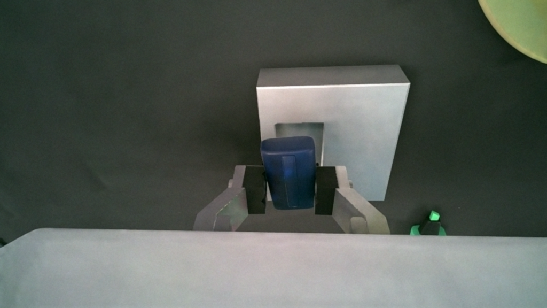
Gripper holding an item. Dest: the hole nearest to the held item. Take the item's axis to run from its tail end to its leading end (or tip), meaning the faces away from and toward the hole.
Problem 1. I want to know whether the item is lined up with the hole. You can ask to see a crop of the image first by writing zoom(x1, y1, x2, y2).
zoom(200, 60, 340, 200)
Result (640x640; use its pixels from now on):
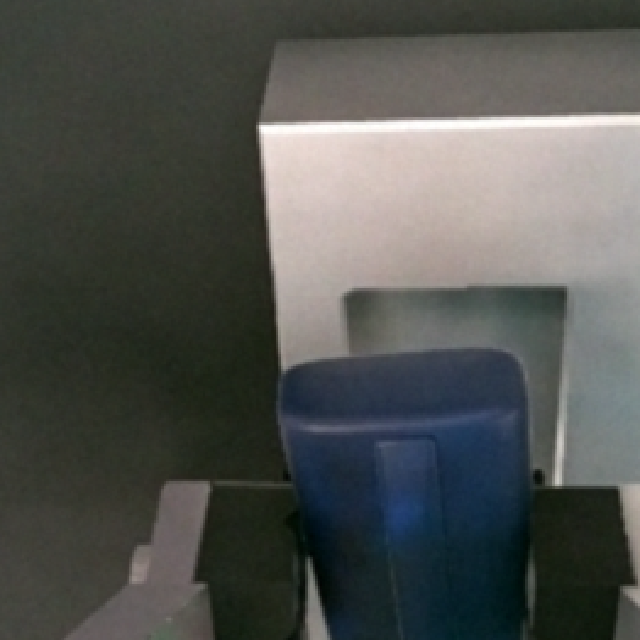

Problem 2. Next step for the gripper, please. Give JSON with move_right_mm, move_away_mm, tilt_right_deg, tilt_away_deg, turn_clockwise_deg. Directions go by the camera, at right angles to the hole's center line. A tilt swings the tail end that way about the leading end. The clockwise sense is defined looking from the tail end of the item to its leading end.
{"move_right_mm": 4.6, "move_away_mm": 4.3, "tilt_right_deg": 0, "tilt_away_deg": 0, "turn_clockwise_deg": 4}

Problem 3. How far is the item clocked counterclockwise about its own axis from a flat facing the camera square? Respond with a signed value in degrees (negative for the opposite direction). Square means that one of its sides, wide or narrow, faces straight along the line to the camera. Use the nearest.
6.2

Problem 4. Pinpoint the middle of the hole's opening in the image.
(456, 427)

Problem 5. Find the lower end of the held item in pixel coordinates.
(416, 486)

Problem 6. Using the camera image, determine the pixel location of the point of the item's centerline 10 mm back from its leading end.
(415, 547)

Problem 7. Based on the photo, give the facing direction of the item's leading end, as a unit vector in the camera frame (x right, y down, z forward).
[0.05, -0.61, 0.79]

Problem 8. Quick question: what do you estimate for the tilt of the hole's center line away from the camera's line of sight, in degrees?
37.9°

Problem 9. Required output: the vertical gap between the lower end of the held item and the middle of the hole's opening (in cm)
1.6 cm

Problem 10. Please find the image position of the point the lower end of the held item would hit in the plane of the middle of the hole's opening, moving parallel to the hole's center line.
(417, 398)
